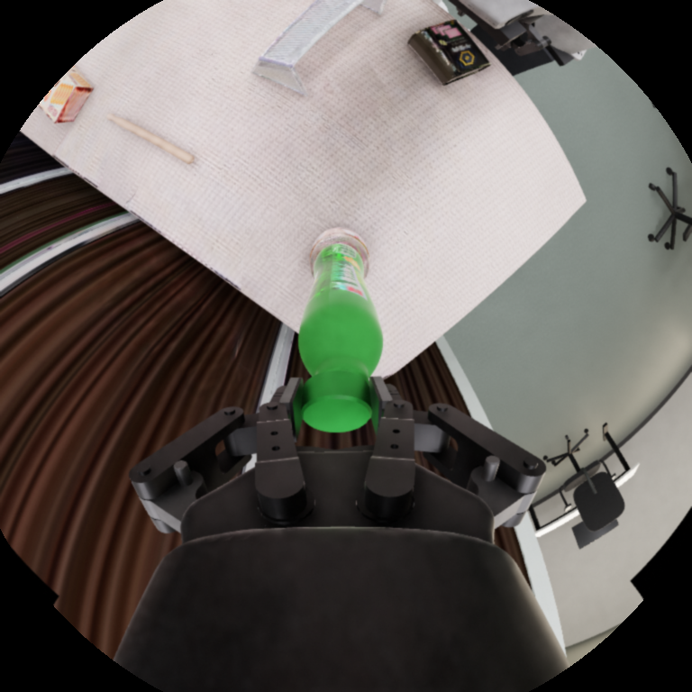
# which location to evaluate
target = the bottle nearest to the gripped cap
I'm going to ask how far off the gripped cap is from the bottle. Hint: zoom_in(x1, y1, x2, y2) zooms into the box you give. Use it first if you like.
zoom_in(280, 330, 390, 440)
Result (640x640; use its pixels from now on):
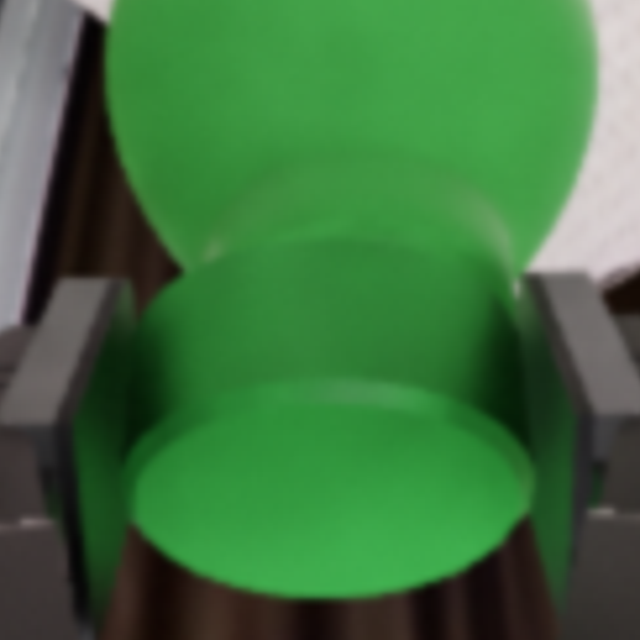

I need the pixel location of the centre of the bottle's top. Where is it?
(361, 351)

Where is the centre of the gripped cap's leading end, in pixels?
(326, 363)

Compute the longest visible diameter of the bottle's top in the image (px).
311 px

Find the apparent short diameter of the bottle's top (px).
222 px

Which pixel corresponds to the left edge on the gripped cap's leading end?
(132, 365)

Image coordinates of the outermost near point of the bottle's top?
(360, 231)

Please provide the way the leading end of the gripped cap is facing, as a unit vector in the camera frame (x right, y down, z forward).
[-0.03, -0.70, 0.71]

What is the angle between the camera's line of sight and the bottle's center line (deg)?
44°

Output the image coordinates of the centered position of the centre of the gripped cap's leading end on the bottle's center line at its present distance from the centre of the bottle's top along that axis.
(362, 381)

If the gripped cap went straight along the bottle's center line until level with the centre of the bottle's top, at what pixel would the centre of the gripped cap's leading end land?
(326, 333)

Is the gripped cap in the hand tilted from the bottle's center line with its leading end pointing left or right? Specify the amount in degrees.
0°

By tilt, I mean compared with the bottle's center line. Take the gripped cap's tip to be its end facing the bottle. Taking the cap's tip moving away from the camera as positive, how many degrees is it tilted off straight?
-9°

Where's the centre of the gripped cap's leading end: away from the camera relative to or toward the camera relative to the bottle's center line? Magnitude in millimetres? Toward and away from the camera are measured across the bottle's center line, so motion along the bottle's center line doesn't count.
toward, 2.8 mm

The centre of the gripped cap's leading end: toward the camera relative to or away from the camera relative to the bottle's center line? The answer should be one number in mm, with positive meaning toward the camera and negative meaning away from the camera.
2.8

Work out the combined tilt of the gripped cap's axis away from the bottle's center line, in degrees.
9°
